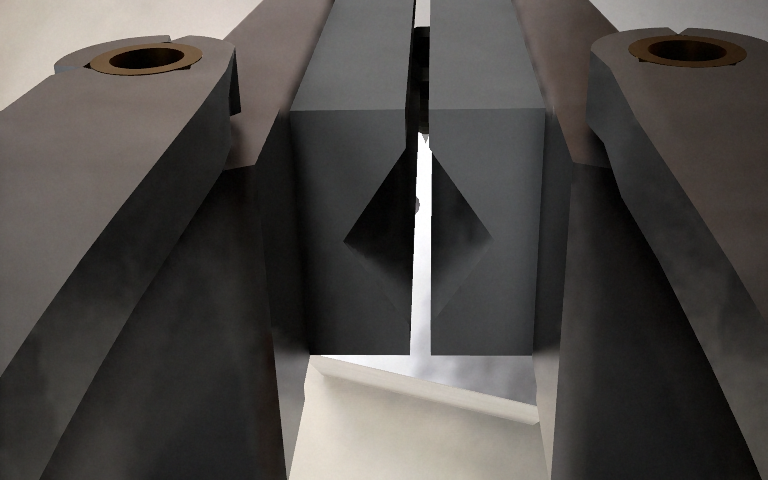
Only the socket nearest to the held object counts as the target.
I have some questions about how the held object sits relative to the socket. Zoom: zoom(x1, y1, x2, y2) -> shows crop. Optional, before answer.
zoom(310, 60, 540, 290)
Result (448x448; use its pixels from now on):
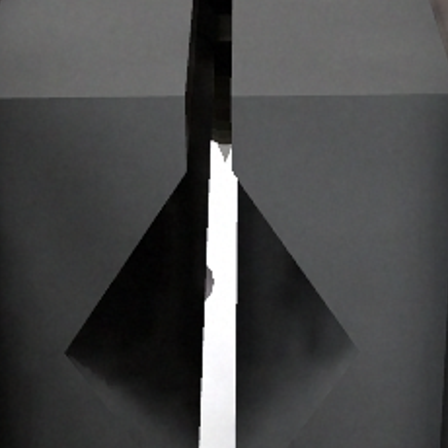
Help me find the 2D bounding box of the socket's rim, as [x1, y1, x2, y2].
[158, 255, 214, 308]
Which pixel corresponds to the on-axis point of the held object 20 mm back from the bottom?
[223, 38]
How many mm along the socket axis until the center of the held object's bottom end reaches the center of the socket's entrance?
30 mm
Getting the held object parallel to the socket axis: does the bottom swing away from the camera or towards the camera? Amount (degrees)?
Away, 4°
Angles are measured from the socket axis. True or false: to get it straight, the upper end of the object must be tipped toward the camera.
True
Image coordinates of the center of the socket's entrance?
[186, 282]
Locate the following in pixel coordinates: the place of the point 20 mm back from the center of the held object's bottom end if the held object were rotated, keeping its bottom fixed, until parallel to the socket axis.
[223, 56]
